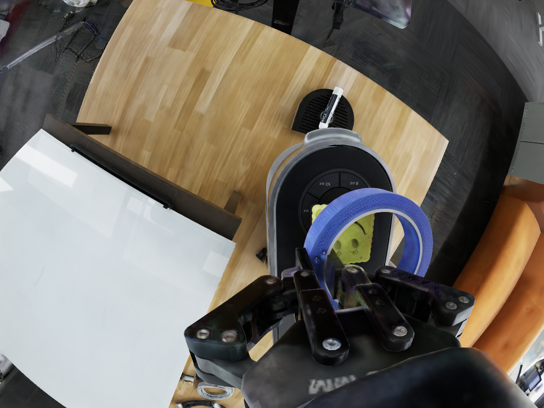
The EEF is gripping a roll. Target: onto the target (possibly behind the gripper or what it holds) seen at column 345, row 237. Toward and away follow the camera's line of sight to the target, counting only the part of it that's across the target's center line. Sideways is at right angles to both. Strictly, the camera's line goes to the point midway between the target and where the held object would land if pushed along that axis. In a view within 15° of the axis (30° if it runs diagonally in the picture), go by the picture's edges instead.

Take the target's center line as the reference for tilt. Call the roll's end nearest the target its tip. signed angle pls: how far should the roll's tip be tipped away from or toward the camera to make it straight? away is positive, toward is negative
-3°

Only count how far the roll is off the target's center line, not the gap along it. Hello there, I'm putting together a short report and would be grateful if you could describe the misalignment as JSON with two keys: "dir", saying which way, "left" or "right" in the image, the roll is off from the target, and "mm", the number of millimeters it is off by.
{"dir": "right", "mm": 4.5}

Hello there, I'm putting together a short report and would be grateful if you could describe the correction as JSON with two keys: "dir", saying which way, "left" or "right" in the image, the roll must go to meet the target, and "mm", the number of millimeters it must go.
{"dir": "left", "mm": 4.5}

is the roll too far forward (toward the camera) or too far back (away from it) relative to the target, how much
too far back, 17.1 mm

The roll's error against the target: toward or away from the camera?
Away
